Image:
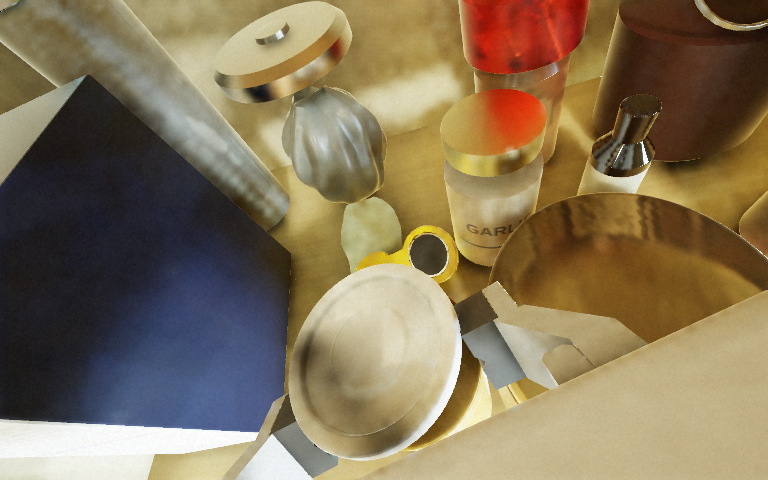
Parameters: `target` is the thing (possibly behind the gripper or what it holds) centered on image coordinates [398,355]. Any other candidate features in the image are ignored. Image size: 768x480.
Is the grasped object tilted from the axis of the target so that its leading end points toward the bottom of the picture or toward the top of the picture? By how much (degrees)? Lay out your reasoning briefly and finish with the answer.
Leading end at [372, 349]
10 mm back along its center line: [352, 335]
If it were straight, that would be at [358, 339]
The difference has a component of 4.9 px toward the top of the picture
At about 4.12 px/mm, that's 4.9 / 4.12 = 1.2 mm
Its back end leans asin(1.2 / 10) = 7° that way, so its leading end points toward the bottom of the picture
Answer: 7° down
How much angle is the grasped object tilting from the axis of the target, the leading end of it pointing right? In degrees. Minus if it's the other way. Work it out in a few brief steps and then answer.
Leading end at [372, 349]
10 mm back along its center line: [352, 335]
If it were straight, that would be at [358, 339]
The difference has a component of 7.4 px left
At about 3.84 px/mm, that's 7.4 / 3.84 = 1.9 mm
Its back end leans asin(1.9 / 10) = 11° that way, so its leading end points right
Answer: 11
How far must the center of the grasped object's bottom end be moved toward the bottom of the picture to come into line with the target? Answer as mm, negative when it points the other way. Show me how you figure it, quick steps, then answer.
Leading end at [372, 349], target at [398, 355]
Gap along the axis ≈ 13.8 mm
Pushed straight on, it lands at [387, 361]
Its miss has a component of 4.9 px toward the bottom of the picture
Scale that way ≈ 3.45 px/mm
Offset = 4.9 / 3.45 = 1.4 mm
Answer: -1.4
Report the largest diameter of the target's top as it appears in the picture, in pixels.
169
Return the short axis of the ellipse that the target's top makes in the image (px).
155
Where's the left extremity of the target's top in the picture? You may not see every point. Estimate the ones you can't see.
[324, 360]
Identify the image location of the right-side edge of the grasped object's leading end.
[461, 334]
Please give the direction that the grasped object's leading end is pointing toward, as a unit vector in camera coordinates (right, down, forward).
[0.47, 0.58, 0.67]
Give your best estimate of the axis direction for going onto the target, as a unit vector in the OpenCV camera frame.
[0.30, 0.52, 0.80]
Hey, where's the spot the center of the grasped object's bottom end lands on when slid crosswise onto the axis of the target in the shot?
[384, 343]
